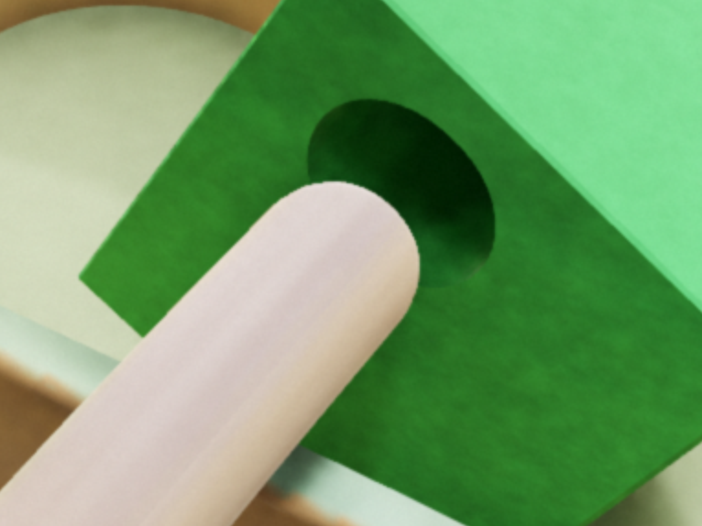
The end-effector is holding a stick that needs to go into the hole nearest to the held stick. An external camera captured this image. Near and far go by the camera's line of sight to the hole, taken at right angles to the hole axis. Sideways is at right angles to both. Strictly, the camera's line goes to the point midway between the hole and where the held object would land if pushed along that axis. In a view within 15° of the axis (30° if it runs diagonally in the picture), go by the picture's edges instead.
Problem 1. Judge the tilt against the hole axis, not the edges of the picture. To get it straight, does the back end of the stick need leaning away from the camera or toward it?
Away from the camera

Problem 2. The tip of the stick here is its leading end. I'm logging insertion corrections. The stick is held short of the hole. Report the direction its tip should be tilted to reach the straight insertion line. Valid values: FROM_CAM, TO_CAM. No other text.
TO_CAM

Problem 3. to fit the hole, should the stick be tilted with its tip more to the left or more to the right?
right

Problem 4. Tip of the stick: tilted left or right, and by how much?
Left by 3°

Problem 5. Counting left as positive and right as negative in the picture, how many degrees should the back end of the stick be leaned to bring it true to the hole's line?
3°

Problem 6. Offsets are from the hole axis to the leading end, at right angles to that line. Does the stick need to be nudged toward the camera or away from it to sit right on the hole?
Away from it

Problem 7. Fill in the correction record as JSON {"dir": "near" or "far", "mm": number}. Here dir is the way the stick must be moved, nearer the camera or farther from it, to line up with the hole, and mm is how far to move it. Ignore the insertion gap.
{"dir": "far", "mm": 4.4}

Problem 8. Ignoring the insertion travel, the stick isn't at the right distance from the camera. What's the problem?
It's too close to the camera.
